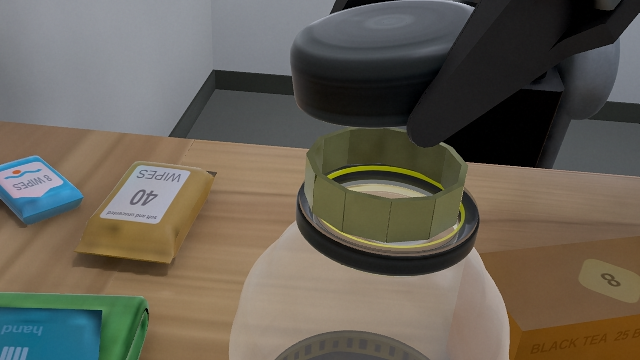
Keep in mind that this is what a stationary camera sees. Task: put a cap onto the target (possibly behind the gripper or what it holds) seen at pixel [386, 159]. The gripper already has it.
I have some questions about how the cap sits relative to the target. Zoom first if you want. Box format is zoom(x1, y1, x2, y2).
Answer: zoom(230, 0, 540, 310)
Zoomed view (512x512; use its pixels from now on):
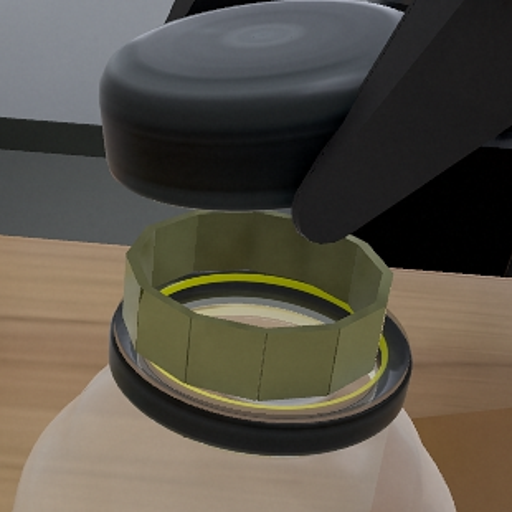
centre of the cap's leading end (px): [271, 142]
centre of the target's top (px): [259, 263]
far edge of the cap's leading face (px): [277, 88]
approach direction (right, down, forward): [-0.06, 0.87, 0.50]
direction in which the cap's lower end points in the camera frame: [0.13, 0.86, 0.48]
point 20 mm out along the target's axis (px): [277, 119]
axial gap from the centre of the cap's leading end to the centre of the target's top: 17.0 mm
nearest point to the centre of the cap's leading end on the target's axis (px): [274, 142]
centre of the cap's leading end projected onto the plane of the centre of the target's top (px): [256, 263]
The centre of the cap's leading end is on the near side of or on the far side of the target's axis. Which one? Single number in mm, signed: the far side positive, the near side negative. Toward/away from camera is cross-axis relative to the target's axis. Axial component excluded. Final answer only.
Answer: -0.1
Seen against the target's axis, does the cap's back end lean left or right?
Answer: left
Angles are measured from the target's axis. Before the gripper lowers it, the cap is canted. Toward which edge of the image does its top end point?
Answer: Left
